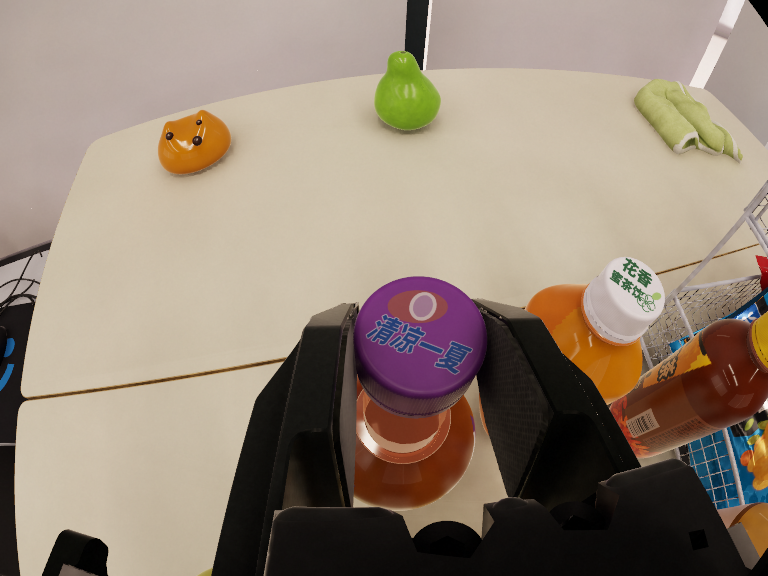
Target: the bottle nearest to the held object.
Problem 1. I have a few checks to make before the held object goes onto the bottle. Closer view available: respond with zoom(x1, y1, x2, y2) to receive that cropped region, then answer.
zoom(310, 270, 530, 490)
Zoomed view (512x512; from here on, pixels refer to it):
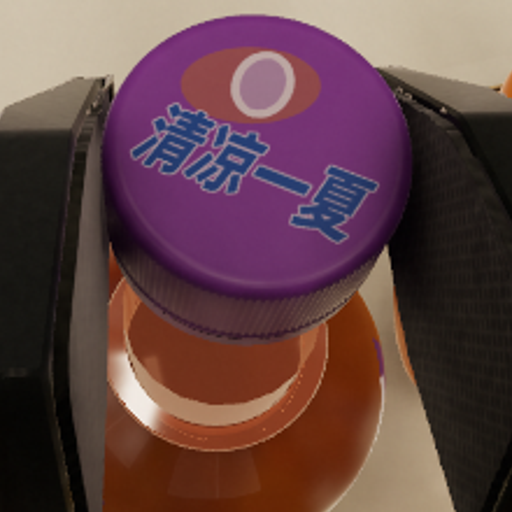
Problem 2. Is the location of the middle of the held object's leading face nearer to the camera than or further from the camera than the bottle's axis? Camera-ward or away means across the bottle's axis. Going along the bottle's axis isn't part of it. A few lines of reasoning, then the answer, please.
Lower end at [243, 213], bottle at [221, 307]
Gap along the axis ≈ 16.4 mm
Pushed straight on, it lands at [234, 261]
Its miss has a component of 47.3 px further from the camera
Scale that way ≈ 7.73 px/mm
Offset = 47.3 / 7.73 = 6.1 mm
So: Further
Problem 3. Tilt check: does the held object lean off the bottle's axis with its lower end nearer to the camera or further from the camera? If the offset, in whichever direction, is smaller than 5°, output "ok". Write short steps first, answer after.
If it were straight, the held object would be seen about 22° from end-on
It's seen about 22° from end-on
Its top leans 22 - 22 = 0°
So: ok
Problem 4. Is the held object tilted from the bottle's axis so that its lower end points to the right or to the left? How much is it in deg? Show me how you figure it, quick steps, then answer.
Lower end at [243, 213]
10 mm back along its center line: [252, 177]
If it were straight, that would be at [251, 176]
The difference has a component of 1.6 px to the right
At about 10.23 px/mm, that's 1.6 / 10.23 = 0.2 mm
Its top leans asin(0.2 / 10) = 1° that way, so its lower end points to the left
So: 1° left
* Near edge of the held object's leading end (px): [218, 344]
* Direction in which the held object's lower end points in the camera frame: [-0.01, 0.53, 0.85]
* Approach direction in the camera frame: [0.00, 0.53, 0.85]
